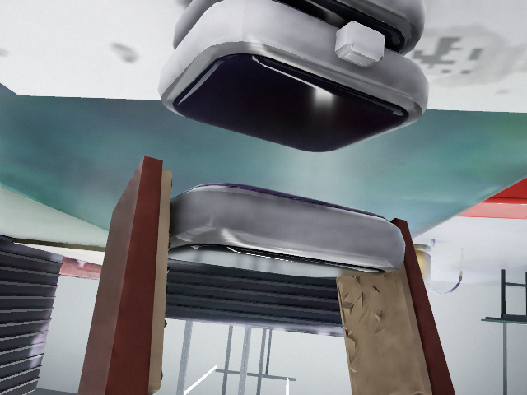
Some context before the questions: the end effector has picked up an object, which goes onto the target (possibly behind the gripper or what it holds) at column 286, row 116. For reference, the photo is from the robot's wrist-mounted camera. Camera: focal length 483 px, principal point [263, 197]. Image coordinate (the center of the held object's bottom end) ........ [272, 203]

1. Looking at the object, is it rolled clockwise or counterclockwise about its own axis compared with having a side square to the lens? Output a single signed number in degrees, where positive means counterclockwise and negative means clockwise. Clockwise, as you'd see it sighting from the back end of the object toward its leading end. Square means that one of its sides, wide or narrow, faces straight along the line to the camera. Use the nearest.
-28

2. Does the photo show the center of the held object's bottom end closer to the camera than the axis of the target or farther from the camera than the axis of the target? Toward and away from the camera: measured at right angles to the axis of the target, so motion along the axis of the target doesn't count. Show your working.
Leading end at [272, 203], target at [286, 116]
Gap along the axis ≈ 17.4 mm
Pushed straight on, it lands at [280, 131]
Its miss has a component of 15.0 px farther from the camera
Scale that way ≈ 1.62 px/mm
Offset = 15.0 / 1.62 = 9.3 mm
Answer: Farther

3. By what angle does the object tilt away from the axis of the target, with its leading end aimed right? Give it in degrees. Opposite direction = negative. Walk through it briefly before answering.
Leading end at [272, 203]
10 mm back along its center line: [268, 247]
If it were straight, that would be at [268, 247]
The difference has a component of 0.2 px right
At about 4.53 px/mm, that's 0.2 / 4.53 = 0.0 mm
Its back end leans asin(0.0 / 10) = 0° that way
Answer: 0

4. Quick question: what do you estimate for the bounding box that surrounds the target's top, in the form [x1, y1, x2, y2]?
[161, 47, 427, 158]

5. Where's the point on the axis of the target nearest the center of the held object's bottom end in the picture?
[278, 195]
